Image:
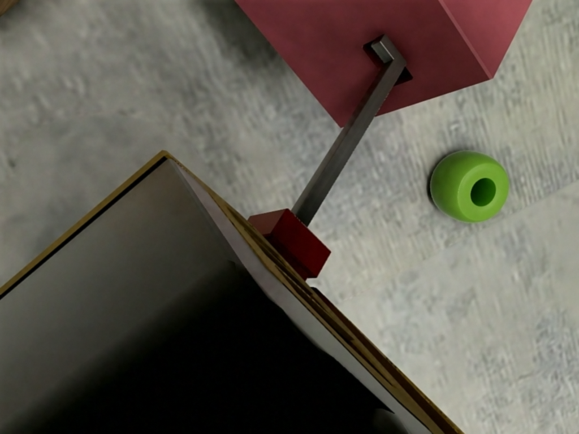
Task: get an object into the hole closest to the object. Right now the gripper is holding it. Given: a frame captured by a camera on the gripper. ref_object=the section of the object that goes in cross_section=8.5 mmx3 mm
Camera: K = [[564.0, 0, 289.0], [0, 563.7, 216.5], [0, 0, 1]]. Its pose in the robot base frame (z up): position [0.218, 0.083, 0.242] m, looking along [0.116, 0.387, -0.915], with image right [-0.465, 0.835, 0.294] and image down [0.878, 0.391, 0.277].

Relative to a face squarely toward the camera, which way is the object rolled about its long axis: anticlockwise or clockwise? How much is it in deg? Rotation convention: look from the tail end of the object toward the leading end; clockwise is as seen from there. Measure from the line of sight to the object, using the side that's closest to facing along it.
Clockwise, 26°

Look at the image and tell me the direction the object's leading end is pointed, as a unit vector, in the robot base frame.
[-0.83, 0.28, -0.48]

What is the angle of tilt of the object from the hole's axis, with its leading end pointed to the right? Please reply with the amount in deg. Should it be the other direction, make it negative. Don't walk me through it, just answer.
-1

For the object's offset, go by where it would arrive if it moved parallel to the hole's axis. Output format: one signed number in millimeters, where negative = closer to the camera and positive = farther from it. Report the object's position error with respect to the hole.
-4.2

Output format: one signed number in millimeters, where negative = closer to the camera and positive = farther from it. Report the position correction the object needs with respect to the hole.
4.2

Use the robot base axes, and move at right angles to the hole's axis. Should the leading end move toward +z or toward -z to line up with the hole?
-z

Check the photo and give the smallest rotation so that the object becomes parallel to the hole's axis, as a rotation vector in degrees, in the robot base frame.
[0, 0, -1]

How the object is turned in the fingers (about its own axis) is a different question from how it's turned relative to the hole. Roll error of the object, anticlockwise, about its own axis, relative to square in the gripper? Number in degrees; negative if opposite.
2

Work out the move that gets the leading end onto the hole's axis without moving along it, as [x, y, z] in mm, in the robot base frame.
[2.4, 1.8, -3.0]

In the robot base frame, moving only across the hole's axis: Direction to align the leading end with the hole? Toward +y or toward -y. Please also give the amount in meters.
+y, 0.0018 m
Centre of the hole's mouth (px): (387, 62)
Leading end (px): (391, 50)
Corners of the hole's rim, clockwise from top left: (360, 46), (382, 35), (414, 78), (391, 87)
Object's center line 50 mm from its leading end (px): (281, 224)
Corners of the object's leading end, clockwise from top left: (375, 37), (385, 32), (408, 62), (398, 66)
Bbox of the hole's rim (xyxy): [360, 35, 414, 87]
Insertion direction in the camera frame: [0.48, -0.75, 0.46]
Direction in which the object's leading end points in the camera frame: [0.48, -0.75, 0.45]
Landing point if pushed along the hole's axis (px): (392, 48)
